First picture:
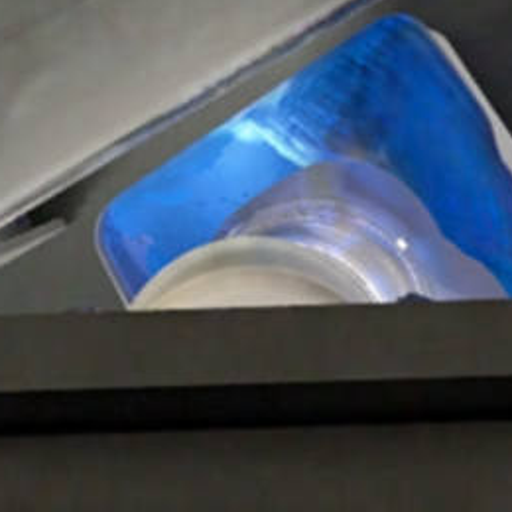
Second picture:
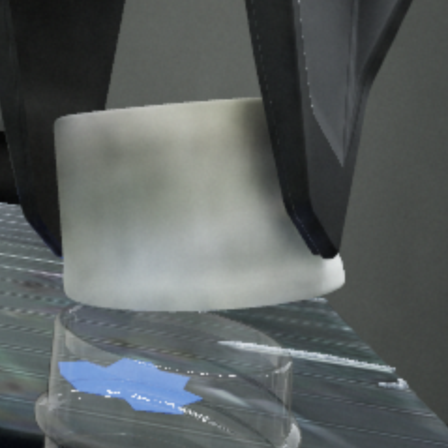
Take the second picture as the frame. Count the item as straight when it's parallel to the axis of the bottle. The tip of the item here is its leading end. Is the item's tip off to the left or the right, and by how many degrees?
The right, 11°
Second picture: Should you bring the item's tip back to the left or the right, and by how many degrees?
The left, 11°
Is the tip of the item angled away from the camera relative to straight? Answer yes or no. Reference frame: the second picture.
no
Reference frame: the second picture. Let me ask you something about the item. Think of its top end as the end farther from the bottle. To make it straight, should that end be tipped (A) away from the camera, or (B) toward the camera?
B
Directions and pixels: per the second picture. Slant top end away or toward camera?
toward
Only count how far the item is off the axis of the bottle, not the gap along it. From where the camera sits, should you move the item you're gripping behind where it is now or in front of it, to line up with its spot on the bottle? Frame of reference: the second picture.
In front
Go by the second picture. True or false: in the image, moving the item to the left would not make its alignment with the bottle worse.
True
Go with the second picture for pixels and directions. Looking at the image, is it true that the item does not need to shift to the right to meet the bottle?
Yes
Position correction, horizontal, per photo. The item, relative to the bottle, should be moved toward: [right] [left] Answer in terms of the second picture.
Left
